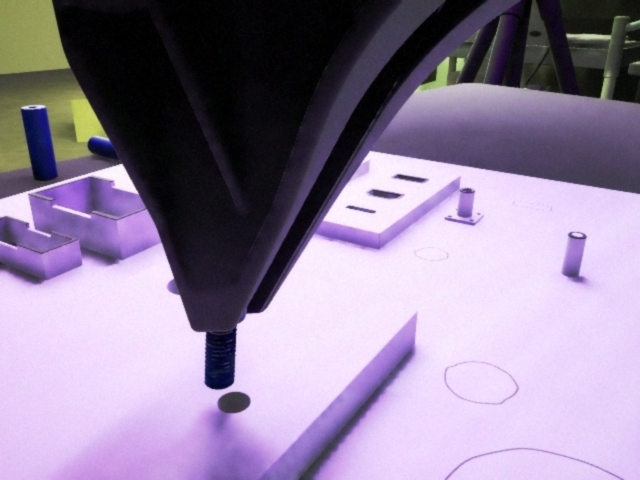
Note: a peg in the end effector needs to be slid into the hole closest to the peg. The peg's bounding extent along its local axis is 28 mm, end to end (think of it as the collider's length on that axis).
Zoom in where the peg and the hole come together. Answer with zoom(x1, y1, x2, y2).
zoom(150, 310, 280, 440)
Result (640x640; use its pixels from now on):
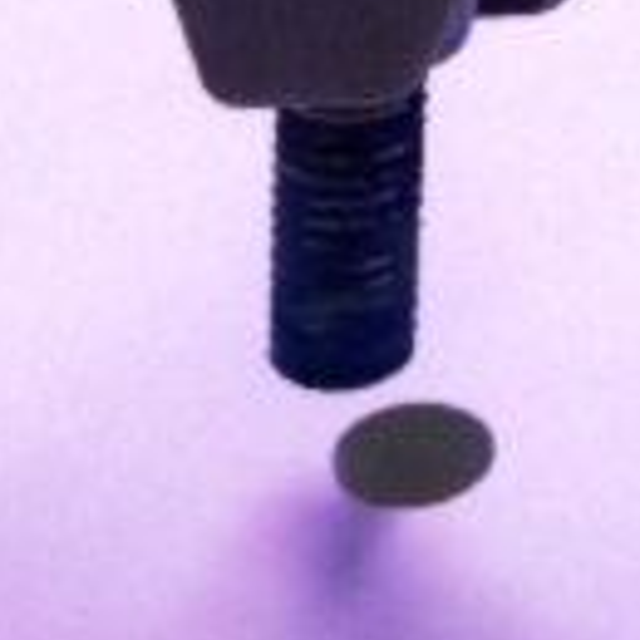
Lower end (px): (342, 354)
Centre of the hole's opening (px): (413, 453)
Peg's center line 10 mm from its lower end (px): (347, 194)
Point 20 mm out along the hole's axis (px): (394, 146)
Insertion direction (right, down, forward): [-0.01, 0.92, 0.39]
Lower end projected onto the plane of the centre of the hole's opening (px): (349, 459)

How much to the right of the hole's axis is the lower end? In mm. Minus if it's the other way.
-3.5

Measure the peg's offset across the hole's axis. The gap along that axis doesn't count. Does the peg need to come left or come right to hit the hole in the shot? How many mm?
Right, 3.5 mm

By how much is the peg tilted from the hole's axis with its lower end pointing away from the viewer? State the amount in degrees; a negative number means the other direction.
-2

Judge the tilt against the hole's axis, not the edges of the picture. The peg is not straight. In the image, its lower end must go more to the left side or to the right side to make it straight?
right

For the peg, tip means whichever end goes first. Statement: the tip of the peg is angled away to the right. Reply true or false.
false
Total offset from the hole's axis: 3.5 mm
